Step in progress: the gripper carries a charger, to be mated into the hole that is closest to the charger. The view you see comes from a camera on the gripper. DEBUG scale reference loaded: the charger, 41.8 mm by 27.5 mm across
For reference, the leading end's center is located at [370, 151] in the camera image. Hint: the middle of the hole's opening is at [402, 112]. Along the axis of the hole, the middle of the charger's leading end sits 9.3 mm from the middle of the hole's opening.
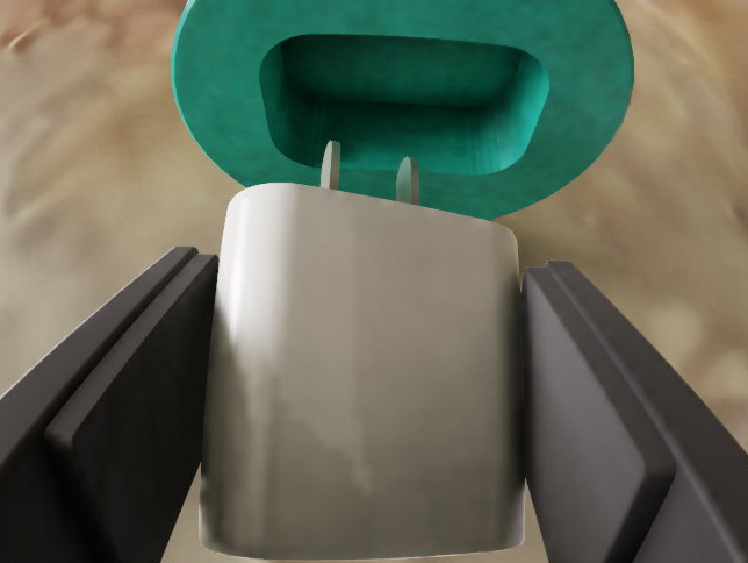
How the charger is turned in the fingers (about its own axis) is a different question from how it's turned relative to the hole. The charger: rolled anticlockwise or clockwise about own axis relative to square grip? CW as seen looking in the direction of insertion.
Clockwise
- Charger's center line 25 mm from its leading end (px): [365, 300]
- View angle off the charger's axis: 56°
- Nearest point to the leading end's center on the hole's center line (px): [402, 152]
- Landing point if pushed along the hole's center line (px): [372, 111]
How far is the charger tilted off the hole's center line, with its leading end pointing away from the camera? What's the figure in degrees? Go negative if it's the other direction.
-6
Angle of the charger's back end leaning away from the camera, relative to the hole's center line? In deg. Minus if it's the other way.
6
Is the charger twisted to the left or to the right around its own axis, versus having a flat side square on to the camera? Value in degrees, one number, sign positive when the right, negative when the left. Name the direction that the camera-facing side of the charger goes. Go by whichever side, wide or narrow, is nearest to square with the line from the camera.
18
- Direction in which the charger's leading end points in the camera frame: [0.03, -0.96, 0.26]
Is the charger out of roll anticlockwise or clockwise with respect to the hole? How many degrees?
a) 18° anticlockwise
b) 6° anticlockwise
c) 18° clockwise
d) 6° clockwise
c
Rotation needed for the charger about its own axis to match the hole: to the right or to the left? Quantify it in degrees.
18° left
